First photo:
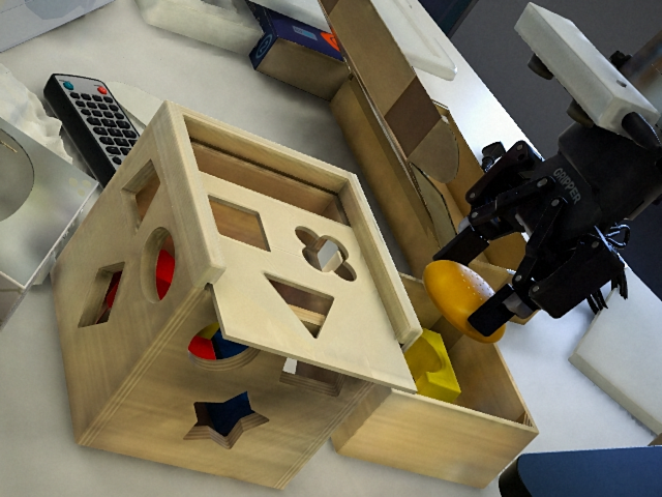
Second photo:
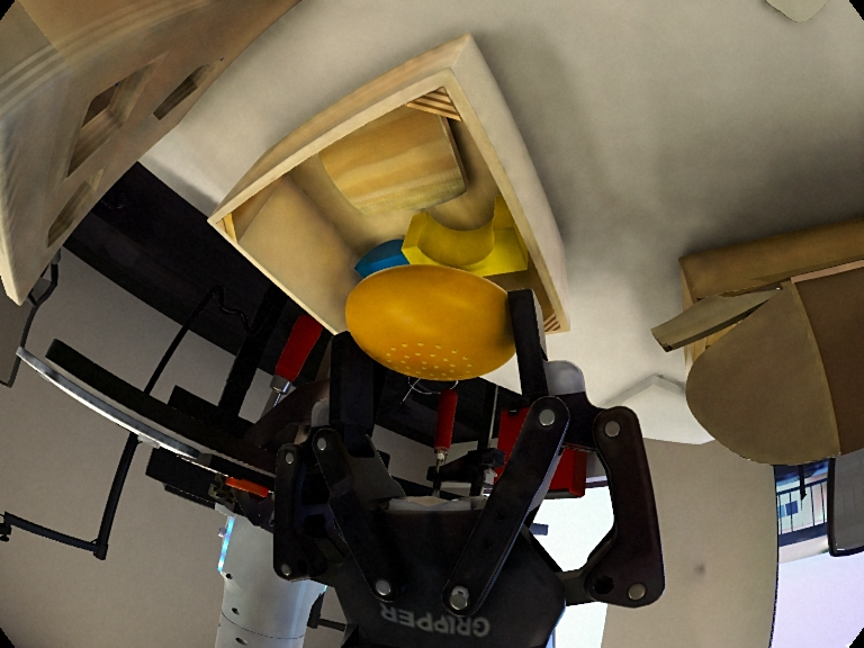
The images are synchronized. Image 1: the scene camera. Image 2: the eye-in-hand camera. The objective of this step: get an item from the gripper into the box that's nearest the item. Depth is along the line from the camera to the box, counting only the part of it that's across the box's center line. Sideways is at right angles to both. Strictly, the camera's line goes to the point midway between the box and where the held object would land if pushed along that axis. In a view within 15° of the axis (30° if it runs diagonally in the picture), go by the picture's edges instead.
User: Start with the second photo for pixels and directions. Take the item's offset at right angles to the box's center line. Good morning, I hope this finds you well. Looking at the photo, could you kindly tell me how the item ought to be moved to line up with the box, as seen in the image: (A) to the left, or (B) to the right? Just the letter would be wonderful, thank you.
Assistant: A
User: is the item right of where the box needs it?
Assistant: yes
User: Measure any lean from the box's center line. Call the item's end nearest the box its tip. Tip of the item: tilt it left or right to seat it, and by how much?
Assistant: Right by 3°
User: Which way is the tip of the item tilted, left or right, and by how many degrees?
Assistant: Left, 3 degrees
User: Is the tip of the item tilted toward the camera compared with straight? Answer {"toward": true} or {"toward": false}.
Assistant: {"toward": true}
